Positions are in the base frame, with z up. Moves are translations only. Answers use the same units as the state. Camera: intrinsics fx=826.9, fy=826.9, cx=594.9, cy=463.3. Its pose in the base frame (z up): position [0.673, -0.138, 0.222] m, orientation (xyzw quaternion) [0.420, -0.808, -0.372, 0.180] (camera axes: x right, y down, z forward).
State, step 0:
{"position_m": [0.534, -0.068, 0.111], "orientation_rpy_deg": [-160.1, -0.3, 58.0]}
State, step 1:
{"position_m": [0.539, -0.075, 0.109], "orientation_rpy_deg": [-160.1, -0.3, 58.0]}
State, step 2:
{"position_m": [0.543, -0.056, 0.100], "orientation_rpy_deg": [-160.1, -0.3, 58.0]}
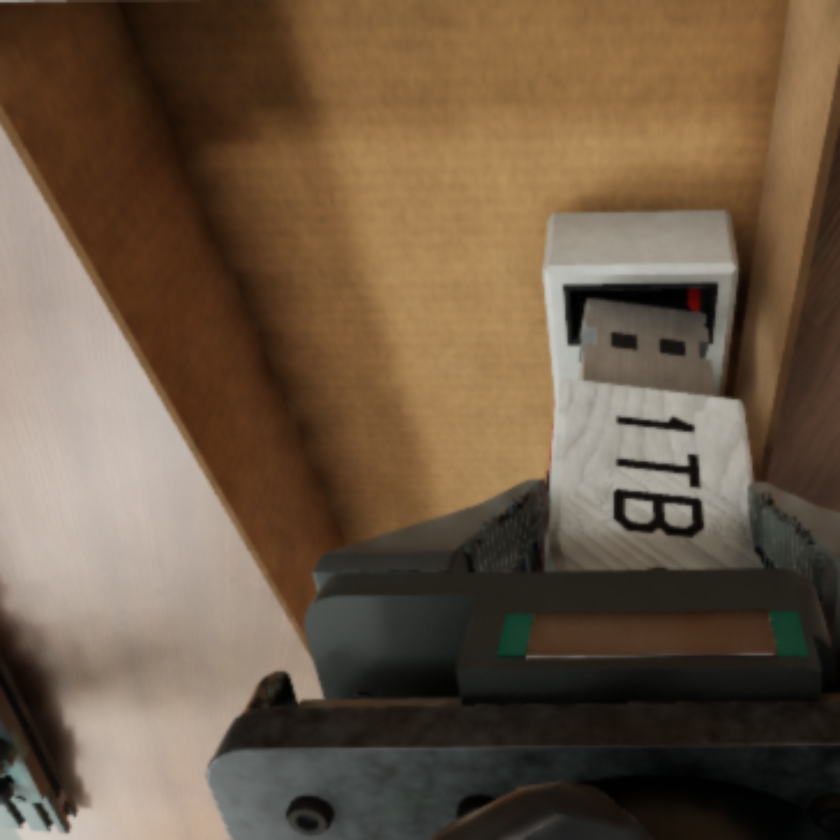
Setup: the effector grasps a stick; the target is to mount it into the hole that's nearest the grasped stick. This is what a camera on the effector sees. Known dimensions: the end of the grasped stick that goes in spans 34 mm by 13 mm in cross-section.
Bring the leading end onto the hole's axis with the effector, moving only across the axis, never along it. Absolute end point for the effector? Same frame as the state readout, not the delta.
[0.543, -0.056, 0.100]

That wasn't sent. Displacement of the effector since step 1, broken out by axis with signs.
[0.004, 0.019, -0.009]

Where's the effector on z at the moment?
0.100 m
